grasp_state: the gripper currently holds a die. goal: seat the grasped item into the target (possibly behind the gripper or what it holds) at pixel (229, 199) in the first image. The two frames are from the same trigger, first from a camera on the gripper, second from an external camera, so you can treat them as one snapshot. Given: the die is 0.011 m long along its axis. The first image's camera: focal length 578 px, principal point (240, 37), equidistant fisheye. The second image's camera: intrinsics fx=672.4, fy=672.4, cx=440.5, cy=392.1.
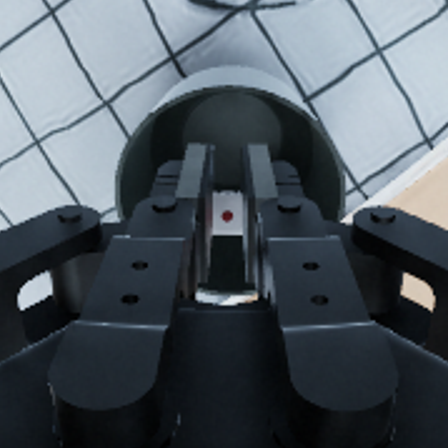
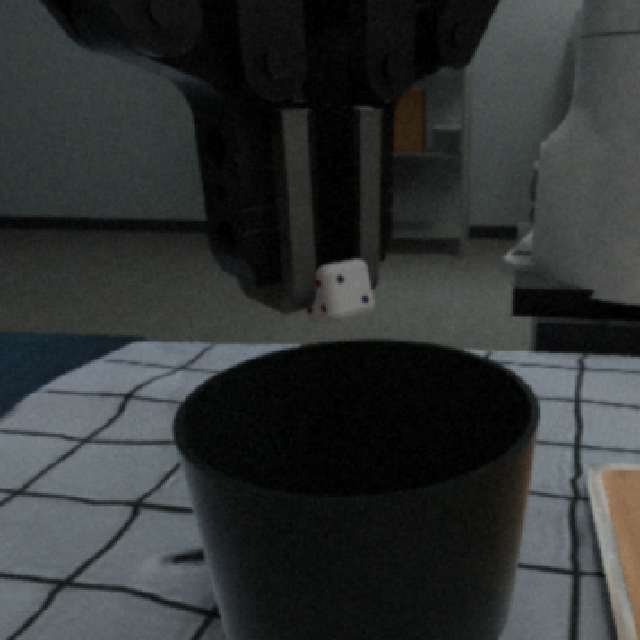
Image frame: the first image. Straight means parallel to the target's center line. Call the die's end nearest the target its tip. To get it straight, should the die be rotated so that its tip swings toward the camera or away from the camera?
Toward the camera
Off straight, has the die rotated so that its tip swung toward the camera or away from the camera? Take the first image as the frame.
Away from the camera
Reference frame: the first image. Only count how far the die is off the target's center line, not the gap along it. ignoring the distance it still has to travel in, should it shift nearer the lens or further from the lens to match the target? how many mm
further from the lens, 4 mm
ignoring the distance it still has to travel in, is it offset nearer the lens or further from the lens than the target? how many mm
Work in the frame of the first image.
nearer the lens, 4 mm
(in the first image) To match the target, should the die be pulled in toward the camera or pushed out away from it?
Pushed out
